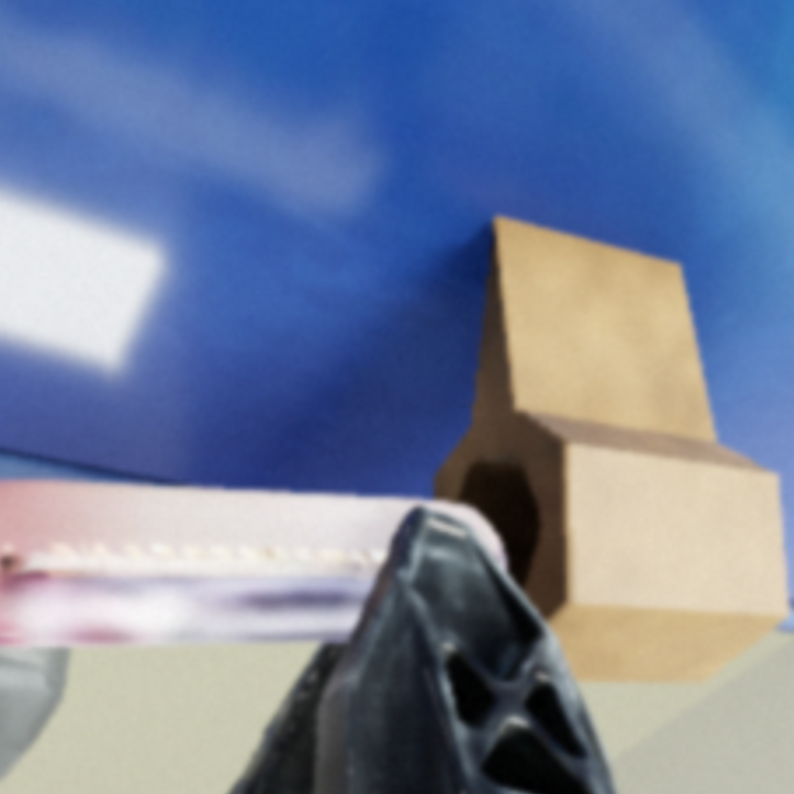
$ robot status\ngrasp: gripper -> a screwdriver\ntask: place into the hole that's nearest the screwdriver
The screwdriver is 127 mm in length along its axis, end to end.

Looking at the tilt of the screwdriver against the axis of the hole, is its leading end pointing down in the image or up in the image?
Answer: up

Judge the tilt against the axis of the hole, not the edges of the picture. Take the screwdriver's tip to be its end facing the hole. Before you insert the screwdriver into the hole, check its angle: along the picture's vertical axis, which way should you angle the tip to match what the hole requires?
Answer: Down

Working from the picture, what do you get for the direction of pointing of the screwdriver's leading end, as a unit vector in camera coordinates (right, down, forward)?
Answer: [0.82, 0.15, 0.56]

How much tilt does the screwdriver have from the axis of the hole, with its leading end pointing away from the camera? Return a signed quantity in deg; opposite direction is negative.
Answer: 8

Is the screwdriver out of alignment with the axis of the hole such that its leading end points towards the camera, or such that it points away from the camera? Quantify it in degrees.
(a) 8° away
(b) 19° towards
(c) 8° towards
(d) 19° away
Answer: a

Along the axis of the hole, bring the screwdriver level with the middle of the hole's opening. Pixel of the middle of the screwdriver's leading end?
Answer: [489, 571]

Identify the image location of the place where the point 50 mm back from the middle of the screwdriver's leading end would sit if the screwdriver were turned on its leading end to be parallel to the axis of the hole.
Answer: [87, 541]

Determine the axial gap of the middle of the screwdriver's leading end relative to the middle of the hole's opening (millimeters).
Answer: 1.6 mm

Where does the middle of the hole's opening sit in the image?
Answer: [492, 530]

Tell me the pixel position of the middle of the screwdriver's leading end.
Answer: [478, 570]
